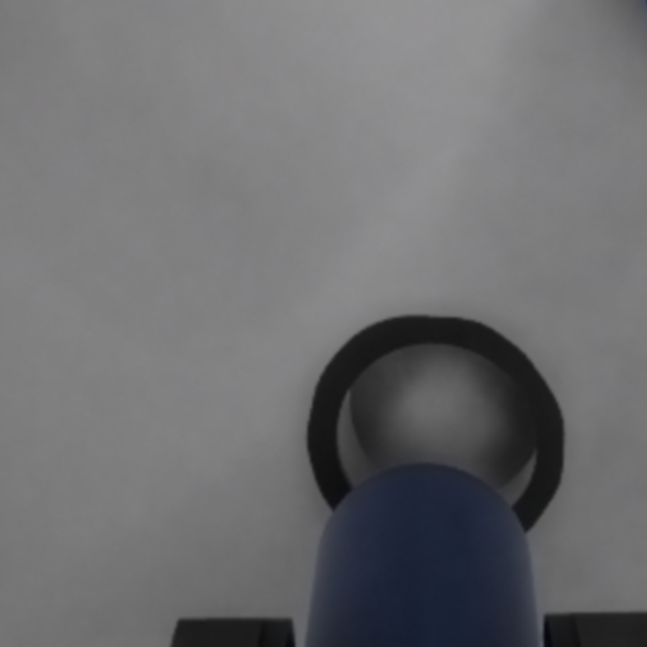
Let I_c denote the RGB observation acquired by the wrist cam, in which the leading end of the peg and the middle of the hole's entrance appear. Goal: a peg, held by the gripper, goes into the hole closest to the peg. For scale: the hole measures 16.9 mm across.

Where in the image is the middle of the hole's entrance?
(436, 441)

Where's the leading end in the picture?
(423, 569)

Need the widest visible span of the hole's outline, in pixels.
204 px

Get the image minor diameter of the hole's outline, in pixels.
193 px

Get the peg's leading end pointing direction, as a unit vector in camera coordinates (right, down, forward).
[0.00, 0.00, 1.00]

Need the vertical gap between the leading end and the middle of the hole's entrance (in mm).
24.7 mm

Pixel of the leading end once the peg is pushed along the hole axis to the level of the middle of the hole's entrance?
(458, 443)

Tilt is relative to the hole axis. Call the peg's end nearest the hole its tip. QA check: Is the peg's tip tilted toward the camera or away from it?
The tip is tilted 6° away from the camera.

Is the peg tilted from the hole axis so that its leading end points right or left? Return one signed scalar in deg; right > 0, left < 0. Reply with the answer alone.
-5

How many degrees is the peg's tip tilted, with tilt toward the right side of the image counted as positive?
-5°

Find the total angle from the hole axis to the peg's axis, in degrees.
8°
